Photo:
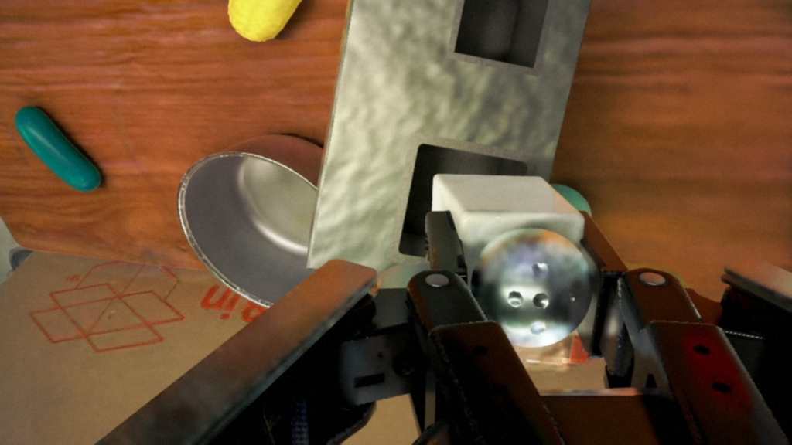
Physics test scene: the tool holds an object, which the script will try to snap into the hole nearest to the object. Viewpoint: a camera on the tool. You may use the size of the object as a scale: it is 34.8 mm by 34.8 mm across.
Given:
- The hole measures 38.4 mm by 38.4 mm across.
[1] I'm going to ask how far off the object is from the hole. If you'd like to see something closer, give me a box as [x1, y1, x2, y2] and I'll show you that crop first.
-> [340, 120, 650, 430]
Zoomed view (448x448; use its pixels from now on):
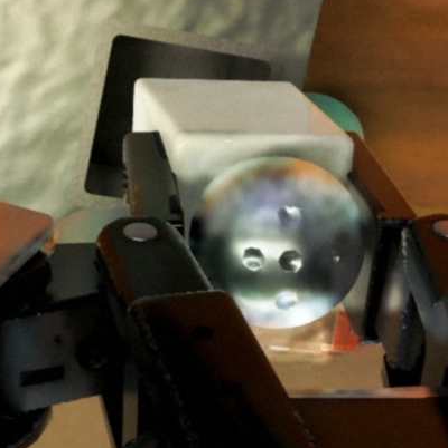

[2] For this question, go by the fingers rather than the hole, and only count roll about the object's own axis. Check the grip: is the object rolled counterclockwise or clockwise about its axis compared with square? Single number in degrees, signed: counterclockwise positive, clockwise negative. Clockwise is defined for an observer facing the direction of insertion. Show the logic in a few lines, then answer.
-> Across its leading end, its midline runs from (131, 155) to (288, 159)
Square in the fingers, that would run from (131, 157) to (288, 157)
So it's rolled about 2° clockwise
Answer: -2

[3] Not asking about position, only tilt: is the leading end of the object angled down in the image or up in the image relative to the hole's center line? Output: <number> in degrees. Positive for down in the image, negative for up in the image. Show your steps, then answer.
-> Leading end at (210, 157)
50 mm back along its center line: (252, 212)
If it were straight, that would be at (283, 224)
The difference has a component of 12.4 px up in the image
At about 5.68 px/mm, that's 12.4 / 5.68 = 2.2 mm
Its back end leans asin(2.2 / 50) = 3° that way, so its leading end points down in the image
Answer: 3

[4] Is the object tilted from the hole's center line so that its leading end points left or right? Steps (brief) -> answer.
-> Leading end at (210, 157)
50 mm back along its center line: (252, 212)
If it were straight, that would be at (283, 224)
The difference has a component of 30.8 px left
At about 5.78 px/mm, that's 30.8 / 5.78 = 5.3 mm
Its back end leans asin(5.3 / 50) = 6° that way, so its leading end points right
Answer: right

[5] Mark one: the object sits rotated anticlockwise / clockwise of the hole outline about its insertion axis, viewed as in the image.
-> anticlockwise

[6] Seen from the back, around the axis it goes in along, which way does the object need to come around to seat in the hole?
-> Clockwise

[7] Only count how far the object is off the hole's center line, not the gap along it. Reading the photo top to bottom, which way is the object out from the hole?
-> Toward the bottom
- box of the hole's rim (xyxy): [82, 33, 272, 216]
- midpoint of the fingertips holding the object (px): (237, 179)
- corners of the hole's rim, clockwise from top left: (113, 33), (272, 61), (237, 216), (82, 192)
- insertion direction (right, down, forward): [-0.11, -0.22, 0.97]
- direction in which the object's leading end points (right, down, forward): [-0.01, -0.17, 0.98]
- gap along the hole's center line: 15.6 mm
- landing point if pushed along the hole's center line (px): (193, 142)
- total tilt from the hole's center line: 7°
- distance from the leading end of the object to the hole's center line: 5.5 mm
